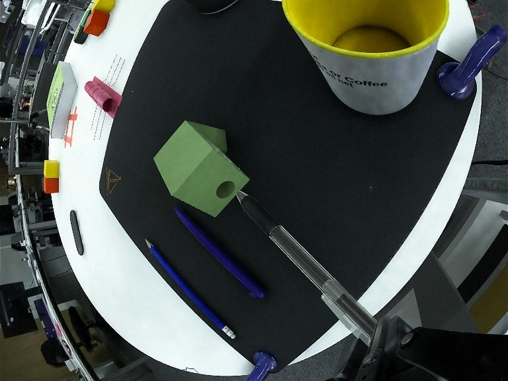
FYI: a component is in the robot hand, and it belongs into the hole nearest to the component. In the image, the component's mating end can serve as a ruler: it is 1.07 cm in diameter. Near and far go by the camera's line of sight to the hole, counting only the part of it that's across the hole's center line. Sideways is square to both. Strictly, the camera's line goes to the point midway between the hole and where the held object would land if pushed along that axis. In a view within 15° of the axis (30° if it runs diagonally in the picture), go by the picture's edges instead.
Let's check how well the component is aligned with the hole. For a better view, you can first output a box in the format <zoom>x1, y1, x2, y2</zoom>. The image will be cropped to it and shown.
<zoom>200, 150, 300, 250</zoom>
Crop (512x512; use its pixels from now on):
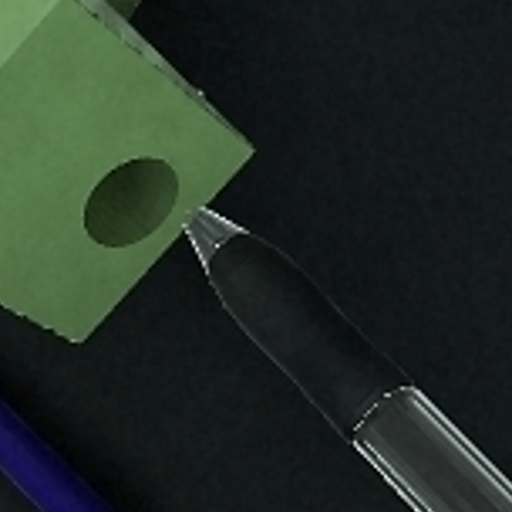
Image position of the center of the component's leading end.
(193, 216)
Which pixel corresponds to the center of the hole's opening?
(131, 203)
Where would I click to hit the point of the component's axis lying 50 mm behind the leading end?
(439, 474)
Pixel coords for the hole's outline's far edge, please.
(155, 230)
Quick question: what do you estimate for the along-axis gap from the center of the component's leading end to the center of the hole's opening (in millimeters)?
13.7 mm
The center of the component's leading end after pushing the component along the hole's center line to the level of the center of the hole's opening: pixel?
(145, 161)
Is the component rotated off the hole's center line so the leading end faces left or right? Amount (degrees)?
Left, 1°
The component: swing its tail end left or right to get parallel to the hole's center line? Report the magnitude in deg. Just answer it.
Left, 1°
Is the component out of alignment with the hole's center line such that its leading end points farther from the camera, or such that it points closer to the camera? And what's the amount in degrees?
Closer, 5°
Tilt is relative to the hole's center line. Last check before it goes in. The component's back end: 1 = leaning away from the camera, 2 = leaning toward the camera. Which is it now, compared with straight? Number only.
1
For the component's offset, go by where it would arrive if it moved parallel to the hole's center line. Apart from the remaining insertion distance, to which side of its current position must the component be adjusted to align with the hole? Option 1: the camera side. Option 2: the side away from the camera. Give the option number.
2
